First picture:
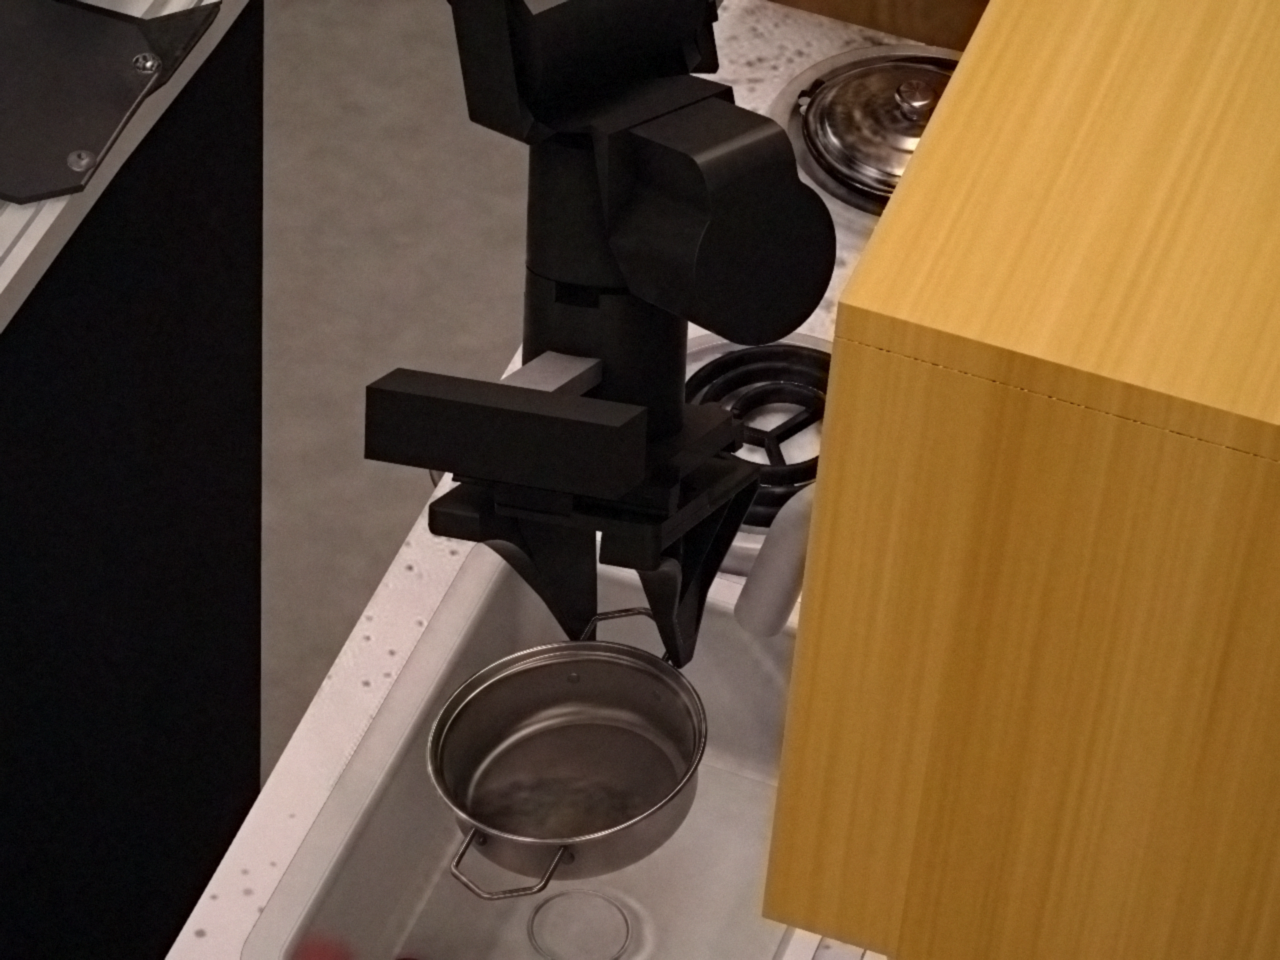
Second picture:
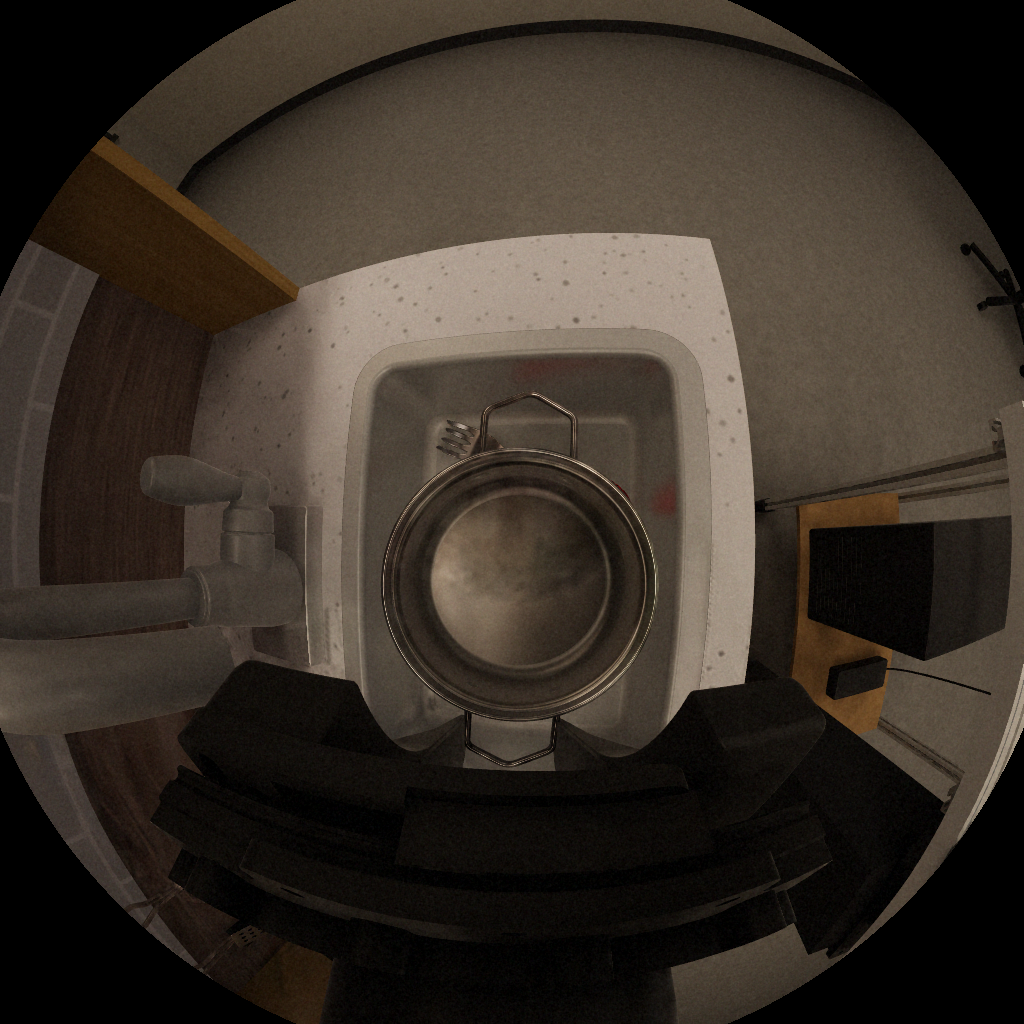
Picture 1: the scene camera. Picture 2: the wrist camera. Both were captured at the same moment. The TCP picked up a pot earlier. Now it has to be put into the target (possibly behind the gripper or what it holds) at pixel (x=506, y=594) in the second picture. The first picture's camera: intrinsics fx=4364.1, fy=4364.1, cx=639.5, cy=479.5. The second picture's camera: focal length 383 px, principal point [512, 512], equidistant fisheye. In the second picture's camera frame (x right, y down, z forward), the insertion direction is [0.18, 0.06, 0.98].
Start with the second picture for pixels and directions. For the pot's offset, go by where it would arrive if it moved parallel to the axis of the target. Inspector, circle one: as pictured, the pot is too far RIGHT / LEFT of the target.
Right
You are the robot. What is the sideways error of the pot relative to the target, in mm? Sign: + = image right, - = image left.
+8 mm
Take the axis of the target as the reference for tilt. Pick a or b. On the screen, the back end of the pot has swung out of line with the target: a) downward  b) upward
b
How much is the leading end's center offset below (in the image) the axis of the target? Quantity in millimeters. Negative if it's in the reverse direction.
-8
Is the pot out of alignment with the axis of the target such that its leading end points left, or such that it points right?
Left
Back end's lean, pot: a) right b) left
a
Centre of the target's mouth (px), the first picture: [603, 814]
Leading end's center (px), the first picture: [577, 798]
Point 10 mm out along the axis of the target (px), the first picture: [605, 795]
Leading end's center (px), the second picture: [519, 581]
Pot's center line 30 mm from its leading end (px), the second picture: [520, 589]
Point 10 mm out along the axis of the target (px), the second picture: [501, 598]
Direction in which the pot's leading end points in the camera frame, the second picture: [0.01, 0.09, 1.00]
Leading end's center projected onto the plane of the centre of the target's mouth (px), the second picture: [524, 578]
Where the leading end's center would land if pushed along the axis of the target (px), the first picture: [575, 822]
